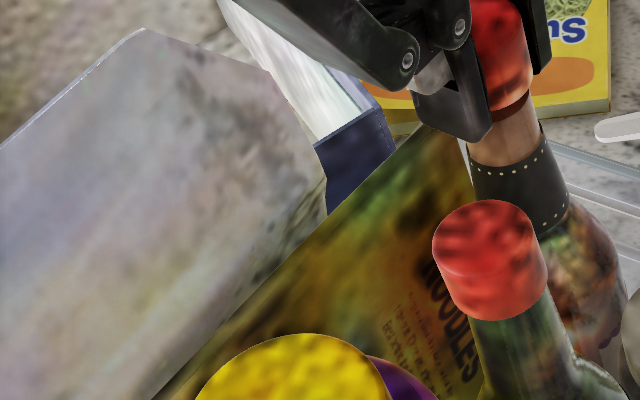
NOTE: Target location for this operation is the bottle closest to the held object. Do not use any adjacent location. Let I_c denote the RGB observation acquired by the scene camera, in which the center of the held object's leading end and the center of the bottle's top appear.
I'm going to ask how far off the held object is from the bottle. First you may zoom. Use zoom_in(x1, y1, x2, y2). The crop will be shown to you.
zoom_in(380, 0, 530, 150)
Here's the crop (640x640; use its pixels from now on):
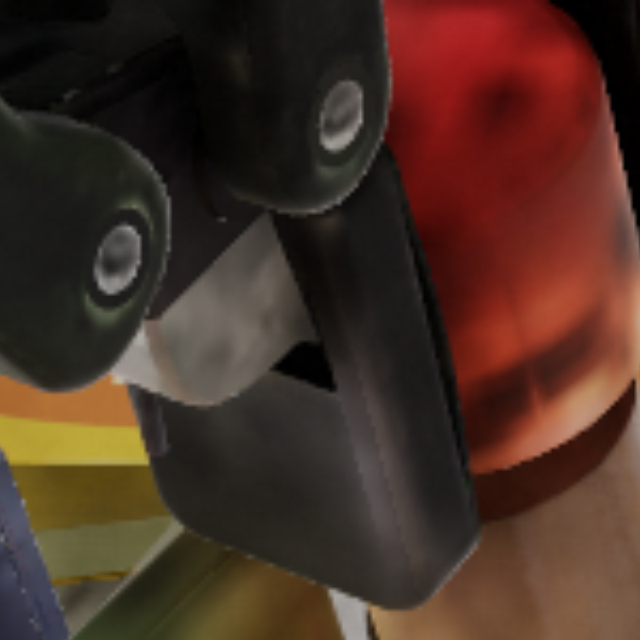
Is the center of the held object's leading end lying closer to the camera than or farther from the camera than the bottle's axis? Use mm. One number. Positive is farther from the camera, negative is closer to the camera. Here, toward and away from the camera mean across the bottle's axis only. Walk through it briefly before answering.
Leading end at (453, 337), bottle at (475, 410)
Gap along the axis ≈ 6.4 mm
Pushed straight on, it lands at (474, 408)
Its miss has a component of 2.9 px farther from the camera
Scale that way ≈ 10.22 px/mm
Offset = 2.9 / 10.22 = 0.3 mm
=> 0.3
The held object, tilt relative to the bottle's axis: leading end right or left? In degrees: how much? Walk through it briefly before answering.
Leading end at (453, 337)
20 mm back along its center line: (404, 107)
If it were straight, that would be at (383, 104)
The difference has a component of 19.1 px right
At about 16.39 px/mm, that's 19.1 / 16.39 = 1.2 mm
Its top leans asin(1.2 / 20) = 3° that way, so its leading end points left
=> 3° left
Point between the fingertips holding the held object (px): (463, 396)
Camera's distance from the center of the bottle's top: 33.0 cm
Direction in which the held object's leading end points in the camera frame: [0.25, 0.64, 0.73]
